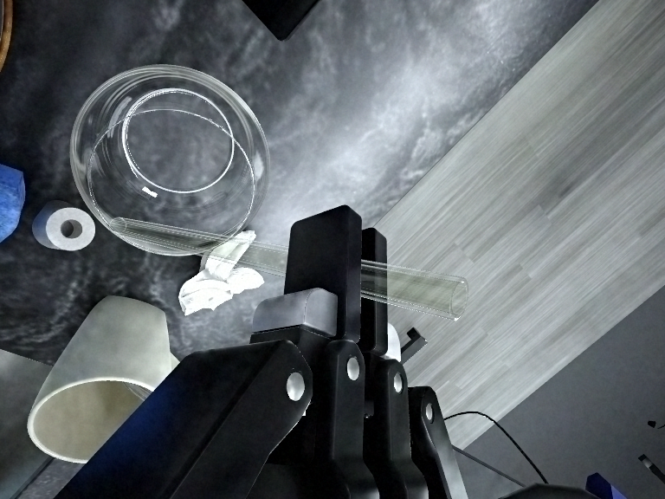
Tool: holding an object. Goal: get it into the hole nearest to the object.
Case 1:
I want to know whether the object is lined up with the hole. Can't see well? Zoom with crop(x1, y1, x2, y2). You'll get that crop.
crop(40, 160, 150, 270)
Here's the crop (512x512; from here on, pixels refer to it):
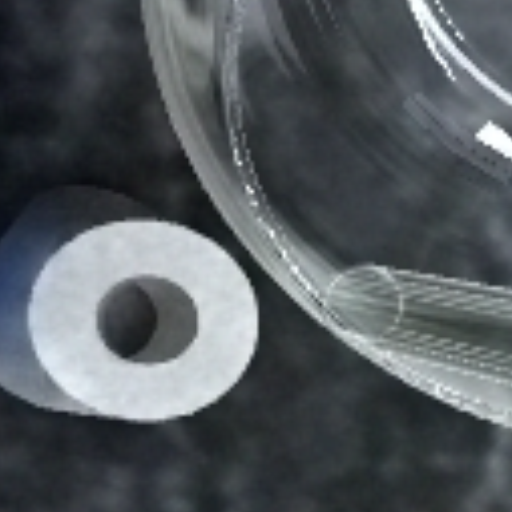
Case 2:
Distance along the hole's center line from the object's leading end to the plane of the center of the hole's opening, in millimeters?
74.4 mm
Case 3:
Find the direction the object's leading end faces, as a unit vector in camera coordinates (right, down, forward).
[-0.74, -0.12, 0.66]
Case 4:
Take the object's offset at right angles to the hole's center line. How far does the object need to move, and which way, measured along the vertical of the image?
3.1 mm toward the bottom
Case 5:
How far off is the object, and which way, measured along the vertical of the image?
3.1 mm toward the top
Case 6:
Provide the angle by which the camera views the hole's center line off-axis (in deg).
17°
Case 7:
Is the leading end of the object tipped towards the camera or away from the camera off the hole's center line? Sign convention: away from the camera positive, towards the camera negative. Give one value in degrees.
3
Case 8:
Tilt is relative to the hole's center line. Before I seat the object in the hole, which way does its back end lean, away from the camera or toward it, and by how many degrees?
Toward the camera, by 3 degrees.
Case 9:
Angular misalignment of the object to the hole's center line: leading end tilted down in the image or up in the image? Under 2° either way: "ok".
Up
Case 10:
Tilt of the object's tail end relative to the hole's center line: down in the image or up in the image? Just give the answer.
Down
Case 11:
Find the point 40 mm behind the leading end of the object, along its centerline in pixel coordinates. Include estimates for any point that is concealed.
[498, 333]
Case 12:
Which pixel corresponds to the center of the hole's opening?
[148, 320]
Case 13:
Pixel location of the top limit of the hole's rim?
[148, 275]
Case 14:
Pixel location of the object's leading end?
[363, 305]
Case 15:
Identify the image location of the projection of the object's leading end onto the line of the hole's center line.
[359, 329]
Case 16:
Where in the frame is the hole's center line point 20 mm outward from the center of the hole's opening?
[197, 322]
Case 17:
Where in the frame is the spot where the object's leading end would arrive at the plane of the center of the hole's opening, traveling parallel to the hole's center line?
[151, 300]
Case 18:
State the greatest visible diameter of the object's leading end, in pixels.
87 px
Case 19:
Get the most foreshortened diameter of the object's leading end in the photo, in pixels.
81 px
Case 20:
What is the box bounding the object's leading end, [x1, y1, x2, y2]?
[318, 264, 406, 345]
